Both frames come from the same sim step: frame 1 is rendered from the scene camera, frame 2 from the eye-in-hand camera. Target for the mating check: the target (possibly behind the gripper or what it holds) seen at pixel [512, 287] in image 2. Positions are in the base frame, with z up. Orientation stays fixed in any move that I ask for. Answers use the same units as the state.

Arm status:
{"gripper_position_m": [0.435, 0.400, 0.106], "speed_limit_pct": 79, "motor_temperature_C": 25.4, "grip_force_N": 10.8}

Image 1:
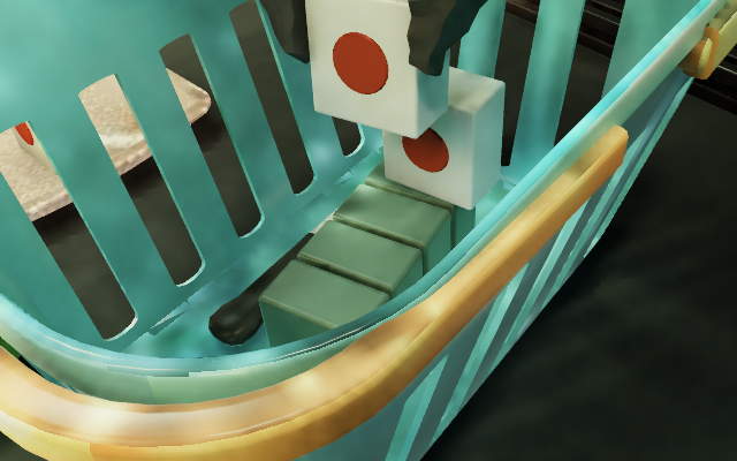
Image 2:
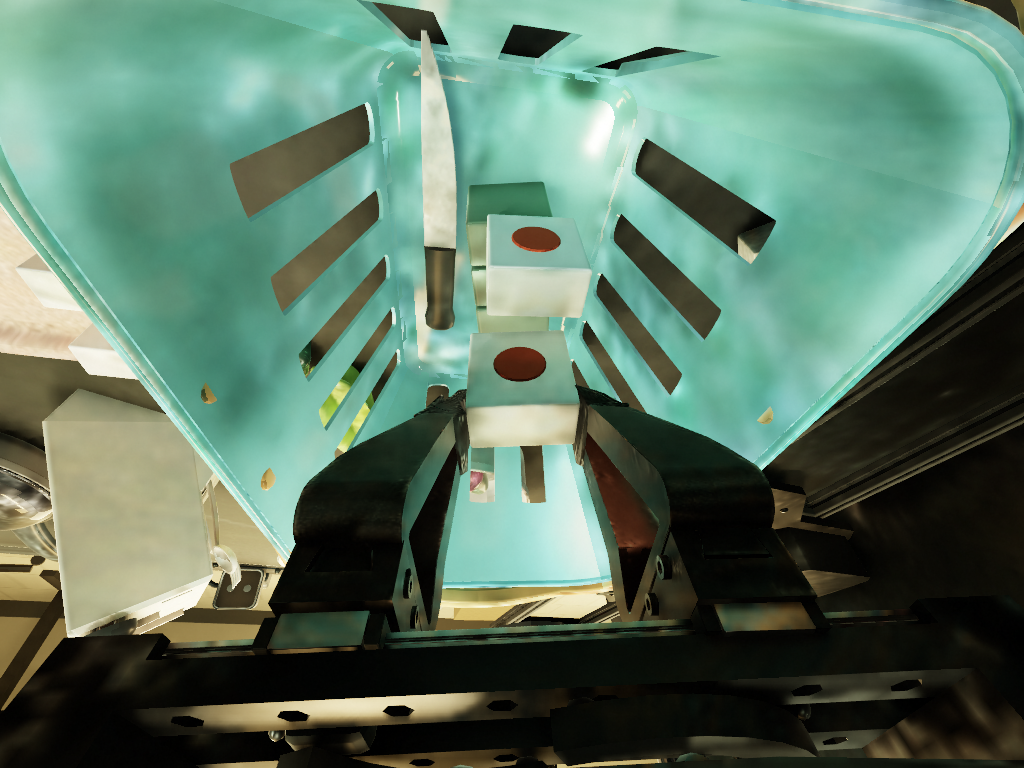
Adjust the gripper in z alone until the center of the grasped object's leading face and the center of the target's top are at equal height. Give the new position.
[0.435, 0.400, 0.065]
